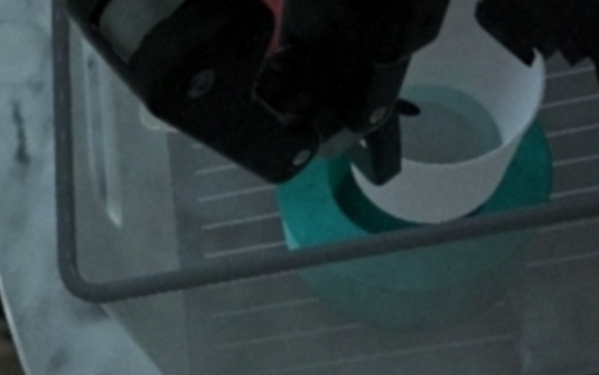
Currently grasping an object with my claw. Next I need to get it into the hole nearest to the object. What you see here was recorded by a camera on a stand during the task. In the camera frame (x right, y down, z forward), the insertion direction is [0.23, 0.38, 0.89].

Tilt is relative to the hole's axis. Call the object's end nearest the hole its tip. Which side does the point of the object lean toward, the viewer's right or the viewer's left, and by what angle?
The viewer's left, 2°
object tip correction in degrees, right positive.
2
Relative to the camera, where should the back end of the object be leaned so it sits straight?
Away from the camera
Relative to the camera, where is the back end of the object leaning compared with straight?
Toward the camera
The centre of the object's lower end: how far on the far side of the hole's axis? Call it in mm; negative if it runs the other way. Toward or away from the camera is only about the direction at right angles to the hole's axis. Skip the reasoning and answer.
3.9
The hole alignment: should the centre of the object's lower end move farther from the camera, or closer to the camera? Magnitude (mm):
3.9 mm closer
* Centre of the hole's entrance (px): (408, 168)
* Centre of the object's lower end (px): (426, 152)
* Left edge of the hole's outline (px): (327, 166)
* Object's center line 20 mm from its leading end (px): (432, 124)
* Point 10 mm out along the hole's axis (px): (409, 151)
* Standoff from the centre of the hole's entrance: 3.3 mm
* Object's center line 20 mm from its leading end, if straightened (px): (429, 115)
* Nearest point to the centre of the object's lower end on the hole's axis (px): (409, 163)
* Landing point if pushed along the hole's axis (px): (426, 157)
